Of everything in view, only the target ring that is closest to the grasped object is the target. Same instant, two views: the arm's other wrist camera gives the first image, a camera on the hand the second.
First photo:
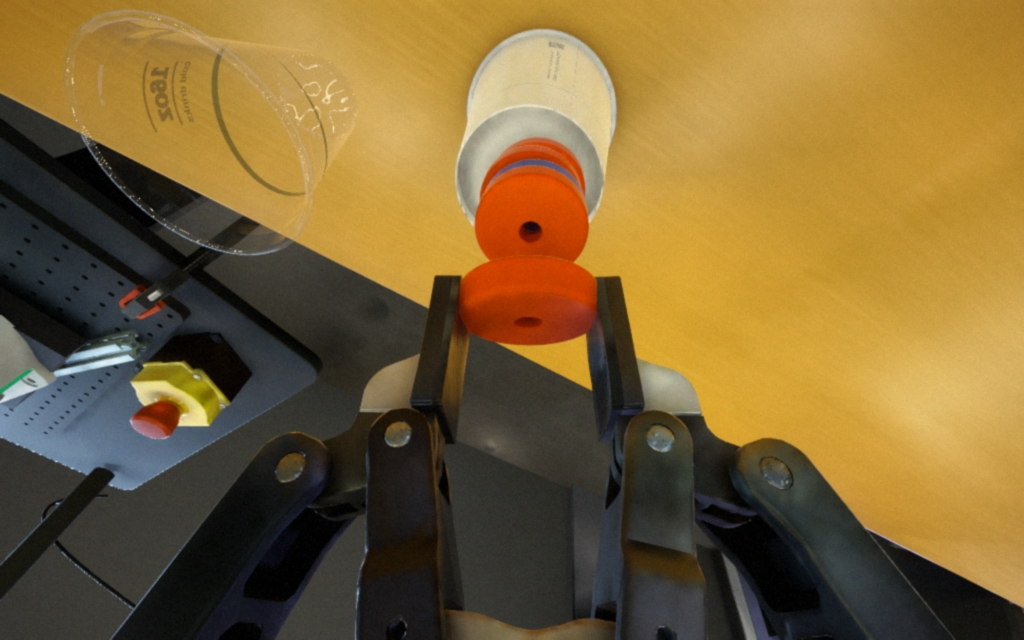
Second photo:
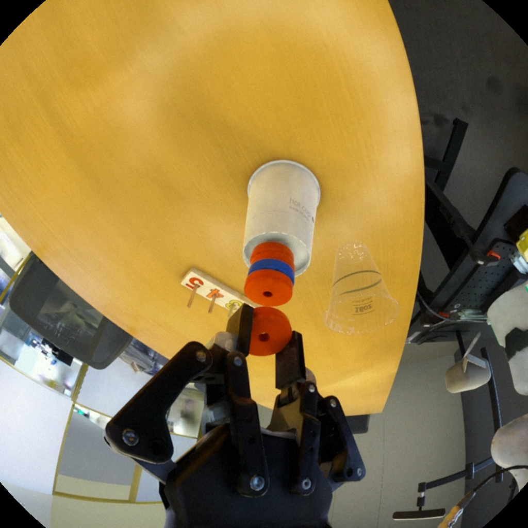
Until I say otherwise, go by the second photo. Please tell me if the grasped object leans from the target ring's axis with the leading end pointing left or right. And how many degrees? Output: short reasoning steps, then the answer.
Leading end at (262, 328)
10 mm back along its center line: (264, 337)
If it were straight, that would be at (260, 341)
The difference has a component of 2.8 px right
At about 1.53 px/mm, that's 2.8 / 1.53 = 1.8 mm
Its rear end leans asin(1.8 / 10) = 10° that way, so its leading end points left
So: 10° left

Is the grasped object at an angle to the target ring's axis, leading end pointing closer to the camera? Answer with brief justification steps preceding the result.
Leading end at (262, 328)
10 mm back along its center line: (264, 337)
If it were straight, that would be at (260, 341)
The difference has a component of 2.6 px closer to the camera
At about 0.6 px/mm, that's 2.6 / 0.6 = 4.3 mm
Its rear end leans asin(4.3 / 10) = 25° that way, so its leading end points farther from the camera
So: no

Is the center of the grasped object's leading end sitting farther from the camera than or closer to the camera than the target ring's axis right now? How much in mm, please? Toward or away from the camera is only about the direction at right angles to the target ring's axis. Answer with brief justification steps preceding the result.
The second photo: leading end at (262, 328), target ring at (267, 294)
The first photo: leading end at (528, 289), target ring at (530, 232)
Let g be the gap along the axis, d the offset away from the second photo's camera, and s the offset to the right in the second photo
s ≈ -0.3 mm
In the second photo it looks 23.3 mm out along the axis: 0.82 g + 0.57 d = 23.3
In the first photo it looks 15.1 mm out along the axis: 0.46 g - 0.71 d + 0.54 s = 15.1
Solving: g = 29.9 mm, d = -2.1 mm
So: 2.1 mm closer
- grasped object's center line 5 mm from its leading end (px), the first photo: (528, 306)
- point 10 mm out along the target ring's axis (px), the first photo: (528, 247)
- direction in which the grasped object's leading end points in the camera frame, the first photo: [0.02, -0.92, 0.40]
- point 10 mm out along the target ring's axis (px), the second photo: (266, 305)
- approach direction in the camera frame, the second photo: [0.12, -0.74, 0.66]
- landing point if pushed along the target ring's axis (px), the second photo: (267, 292)
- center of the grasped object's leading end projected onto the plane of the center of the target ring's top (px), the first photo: (534, 237)
